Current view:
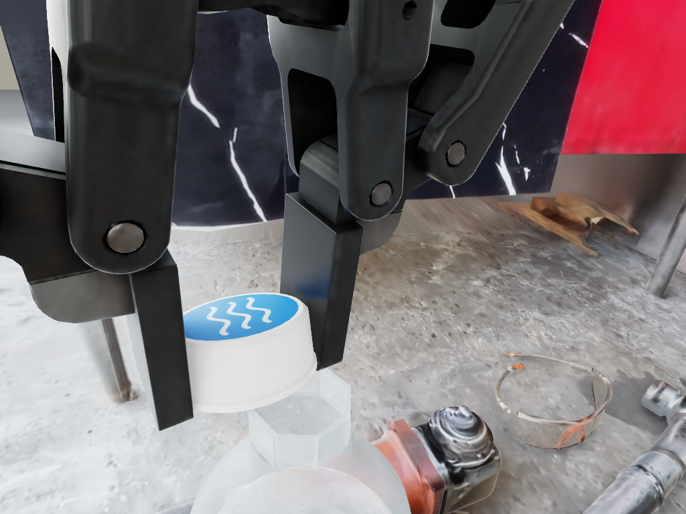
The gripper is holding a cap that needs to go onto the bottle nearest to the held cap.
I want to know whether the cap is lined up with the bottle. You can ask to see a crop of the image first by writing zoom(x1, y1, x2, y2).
zoom(70, 174, 410, 514)
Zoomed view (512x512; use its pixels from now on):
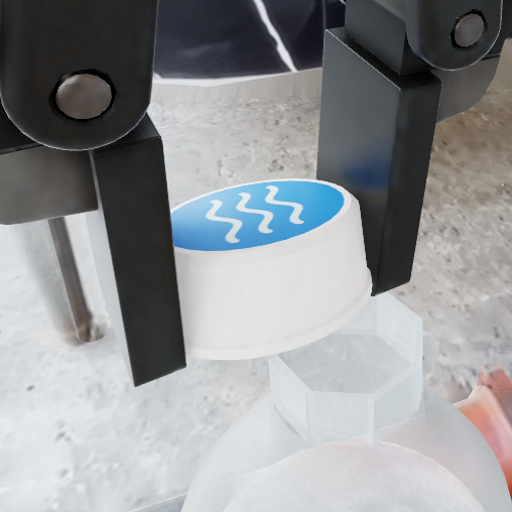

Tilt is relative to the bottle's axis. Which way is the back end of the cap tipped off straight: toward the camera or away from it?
The back end is tipped away from the camera.

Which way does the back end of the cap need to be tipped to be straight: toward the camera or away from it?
The back end needs to be tipped toward the camera.

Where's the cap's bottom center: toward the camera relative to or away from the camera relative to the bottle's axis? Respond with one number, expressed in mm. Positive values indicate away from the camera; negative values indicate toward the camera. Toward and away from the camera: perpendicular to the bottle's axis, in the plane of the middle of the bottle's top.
-1

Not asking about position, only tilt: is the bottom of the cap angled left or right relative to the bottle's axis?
Right
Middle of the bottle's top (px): (348, 337)
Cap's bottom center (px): (268, 297)
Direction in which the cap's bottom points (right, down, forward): [0.09, 0.97, 0.24]

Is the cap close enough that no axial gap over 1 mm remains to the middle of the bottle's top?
No
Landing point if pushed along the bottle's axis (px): (272, 351)
